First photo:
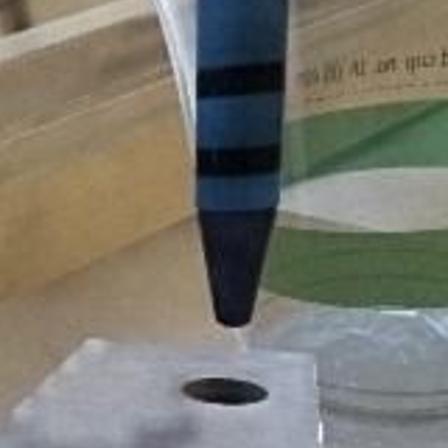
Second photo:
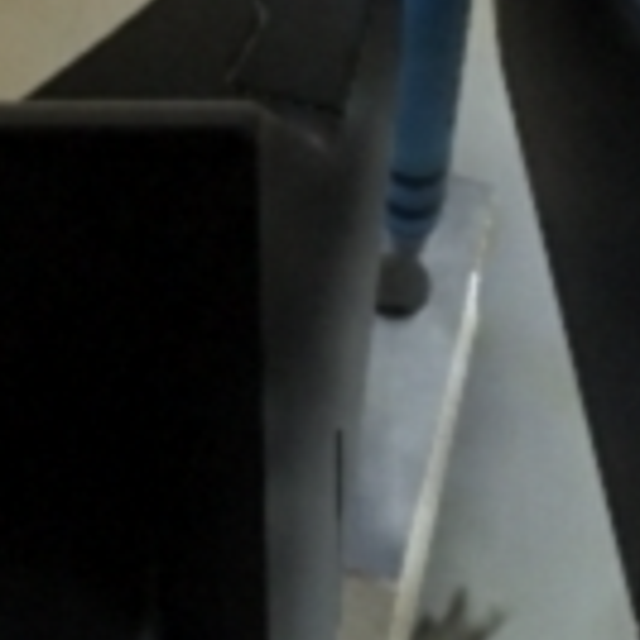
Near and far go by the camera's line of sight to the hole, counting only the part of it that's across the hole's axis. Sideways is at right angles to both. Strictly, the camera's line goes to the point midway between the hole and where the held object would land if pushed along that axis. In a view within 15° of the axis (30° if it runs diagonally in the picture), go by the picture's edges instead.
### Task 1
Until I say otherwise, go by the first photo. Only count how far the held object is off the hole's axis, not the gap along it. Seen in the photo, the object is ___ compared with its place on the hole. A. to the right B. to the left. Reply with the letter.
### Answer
A
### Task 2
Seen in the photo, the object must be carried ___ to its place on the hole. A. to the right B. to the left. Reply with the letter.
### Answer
B
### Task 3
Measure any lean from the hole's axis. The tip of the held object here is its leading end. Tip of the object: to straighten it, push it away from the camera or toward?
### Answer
Toward
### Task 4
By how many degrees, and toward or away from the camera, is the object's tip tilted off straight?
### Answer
5 degrees, away from the camera.
